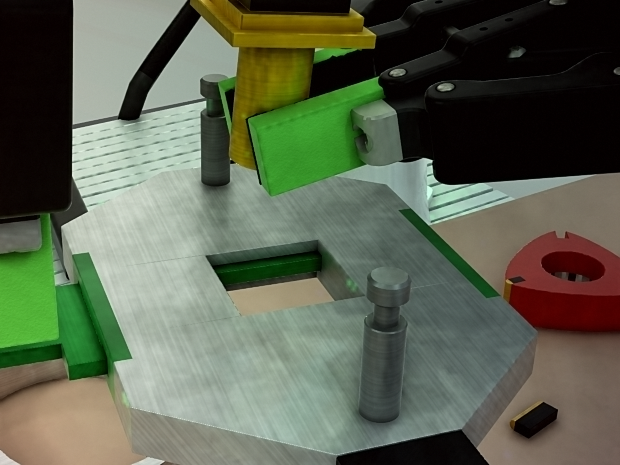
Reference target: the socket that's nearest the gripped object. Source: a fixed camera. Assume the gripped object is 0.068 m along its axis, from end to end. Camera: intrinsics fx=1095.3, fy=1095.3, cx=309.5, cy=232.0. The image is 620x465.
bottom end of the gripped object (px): [264, 158]
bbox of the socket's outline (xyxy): [205, 239, 364, 315]
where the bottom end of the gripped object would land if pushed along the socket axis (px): [263, 231]
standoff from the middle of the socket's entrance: 25 mm
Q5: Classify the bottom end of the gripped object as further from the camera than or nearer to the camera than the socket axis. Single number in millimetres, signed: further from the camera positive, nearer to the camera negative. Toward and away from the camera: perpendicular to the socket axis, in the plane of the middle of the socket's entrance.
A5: 27
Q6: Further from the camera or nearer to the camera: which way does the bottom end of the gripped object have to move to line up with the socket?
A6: nearer
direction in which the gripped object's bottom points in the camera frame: [-0.12, 0.90, 0.43]
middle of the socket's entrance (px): [282, 274]
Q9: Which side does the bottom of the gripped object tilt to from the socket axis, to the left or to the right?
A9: left
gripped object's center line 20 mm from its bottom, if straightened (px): [265, 95]
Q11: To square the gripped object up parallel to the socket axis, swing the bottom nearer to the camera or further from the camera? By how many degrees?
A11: 1° further
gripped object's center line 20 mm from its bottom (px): [271, 95]
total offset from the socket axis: 28 mm
